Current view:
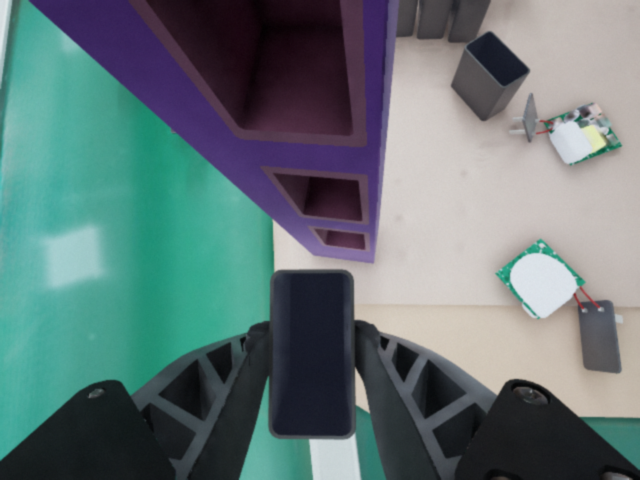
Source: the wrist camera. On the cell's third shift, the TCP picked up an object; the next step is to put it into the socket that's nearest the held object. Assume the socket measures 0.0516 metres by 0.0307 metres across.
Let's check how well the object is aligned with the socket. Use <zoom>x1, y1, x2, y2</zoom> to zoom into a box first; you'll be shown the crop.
<zoom>170, 130, 510, 470</zoom>
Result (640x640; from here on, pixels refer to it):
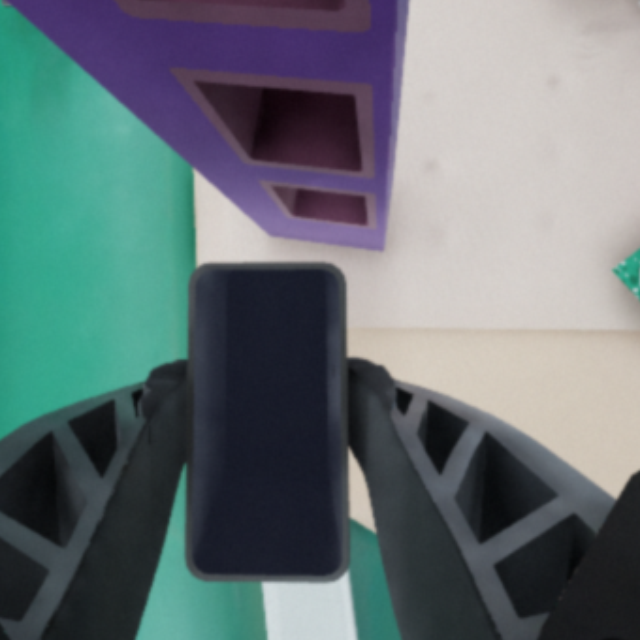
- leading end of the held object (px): (272, 262)
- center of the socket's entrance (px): (292, 134)
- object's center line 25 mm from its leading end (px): (272, 377)
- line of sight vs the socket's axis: 72 deg
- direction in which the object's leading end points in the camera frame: [0.00, -0.99, 0.10]
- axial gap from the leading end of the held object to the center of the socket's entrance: 29.2 mm
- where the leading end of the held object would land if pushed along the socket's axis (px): (293, 138)
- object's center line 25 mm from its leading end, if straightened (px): (253, 377)
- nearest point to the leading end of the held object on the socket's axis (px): (271, 261)
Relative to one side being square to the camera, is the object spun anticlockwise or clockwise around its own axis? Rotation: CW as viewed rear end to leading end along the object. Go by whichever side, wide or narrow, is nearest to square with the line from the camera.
anticlockwise
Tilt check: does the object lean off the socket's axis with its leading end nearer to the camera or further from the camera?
nearer
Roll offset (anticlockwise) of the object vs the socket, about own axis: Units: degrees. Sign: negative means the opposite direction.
-8
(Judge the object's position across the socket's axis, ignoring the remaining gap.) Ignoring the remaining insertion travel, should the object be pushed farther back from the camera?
No.
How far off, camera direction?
3.3 mm too far from the camera.
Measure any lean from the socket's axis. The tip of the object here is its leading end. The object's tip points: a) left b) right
a
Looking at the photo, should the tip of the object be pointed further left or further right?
It should be pointed further right.
